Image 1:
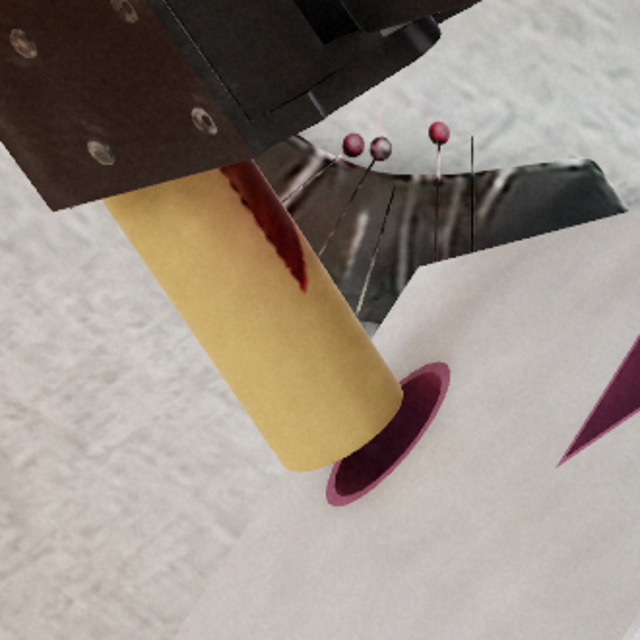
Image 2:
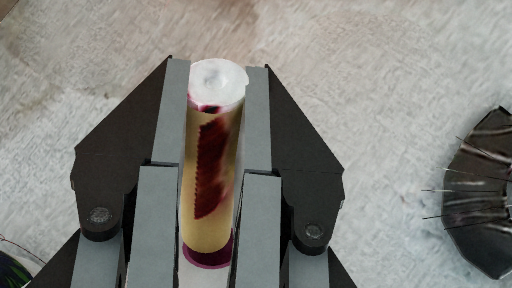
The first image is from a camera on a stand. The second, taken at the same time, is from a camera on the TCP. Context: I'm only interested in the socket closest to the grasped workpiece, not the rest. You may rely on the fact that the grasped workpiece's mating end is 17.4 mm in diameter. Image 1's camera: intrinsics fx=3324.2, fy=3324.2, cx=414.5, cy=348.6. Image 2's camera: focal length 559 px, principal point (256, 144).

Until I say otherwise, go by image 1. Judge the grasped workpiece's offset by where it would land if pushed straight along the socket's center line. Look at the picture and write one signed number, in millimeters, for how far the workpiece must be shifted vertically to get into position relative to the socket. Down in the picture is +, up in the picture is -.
-2.9 mm
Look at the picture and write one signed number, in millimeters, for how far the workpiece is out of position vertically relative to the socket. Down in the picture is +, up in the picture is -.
+2.9 mm
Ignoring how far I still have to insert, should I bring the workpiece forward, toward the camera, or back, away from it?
I should bring it back.
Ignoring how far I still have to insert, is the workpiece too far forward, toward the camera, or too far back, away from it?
It's too far forward.
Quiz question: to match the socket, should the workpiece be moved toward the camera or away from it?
Away from it
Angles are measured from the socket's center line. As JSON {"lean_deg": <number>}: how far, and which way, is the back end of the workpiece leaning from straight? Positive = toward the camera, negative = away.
{"lean_deg": 5}
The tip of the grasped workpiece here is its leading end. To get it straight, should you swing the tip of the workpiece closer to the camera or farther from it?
closer
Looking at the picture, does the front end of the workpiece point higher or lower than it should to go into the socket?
lower
